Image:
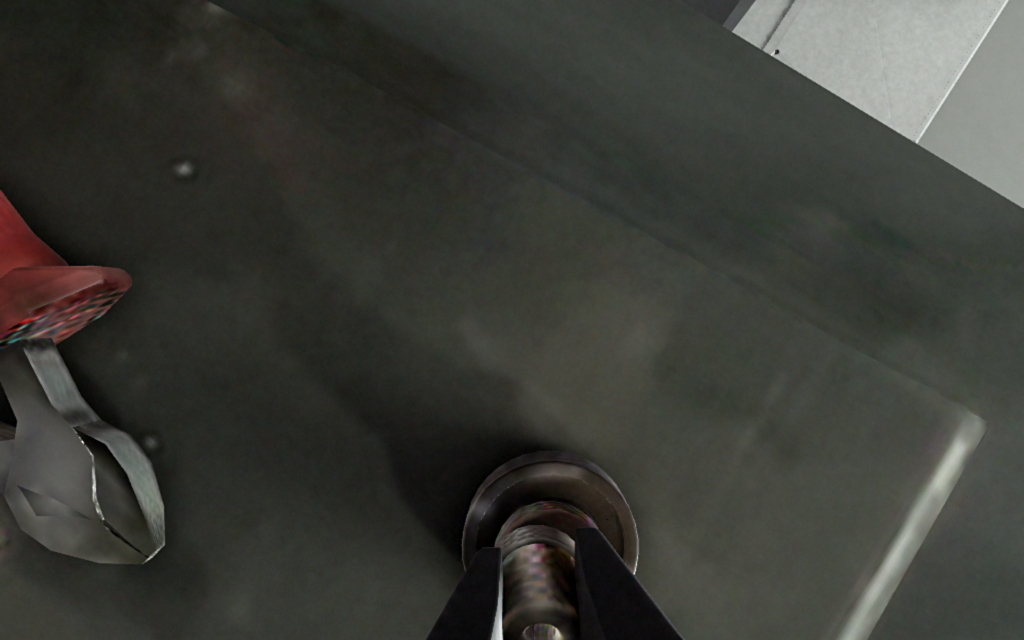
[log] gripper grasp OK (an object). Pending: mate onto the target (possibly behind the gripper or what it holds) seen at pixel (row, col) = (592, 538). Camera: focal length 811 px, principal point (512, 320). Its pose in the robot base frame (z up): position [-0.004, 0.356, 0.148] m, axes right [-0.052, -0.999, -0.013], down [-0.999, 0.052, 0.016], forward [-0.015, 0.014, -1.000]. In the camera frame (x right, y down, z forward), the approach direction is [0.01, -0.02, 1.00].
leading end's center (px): (538, 570)
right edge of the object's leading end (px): (578, 568)
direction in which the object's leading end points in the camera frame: [-0.01, -0.45, 0.89]
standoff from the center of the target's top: 4.0 mm
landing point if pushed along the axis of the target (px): (538, 561)
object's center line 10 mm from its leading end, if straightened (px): (540, 594)
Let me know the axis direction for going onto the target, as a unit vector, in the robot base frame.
[0.00, 0.00, -1.00]
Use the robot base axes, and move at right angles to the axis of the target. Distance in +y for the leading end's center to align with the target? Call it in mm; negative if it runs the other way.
0.2
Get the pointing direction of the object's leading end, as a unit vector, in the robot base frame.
[0.44, 0.00, -0.90]
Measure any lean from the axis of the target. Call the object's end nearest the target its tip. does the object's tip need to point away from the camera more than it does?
yes
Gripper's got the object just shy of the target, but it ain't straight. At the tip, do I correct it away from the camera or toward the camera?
Away
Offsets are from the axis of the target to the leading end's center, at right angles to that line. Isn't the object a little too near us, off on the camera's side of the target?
Yes
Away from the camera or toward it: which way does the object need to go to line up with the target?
away
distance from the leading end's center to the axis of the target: 4.7 mm
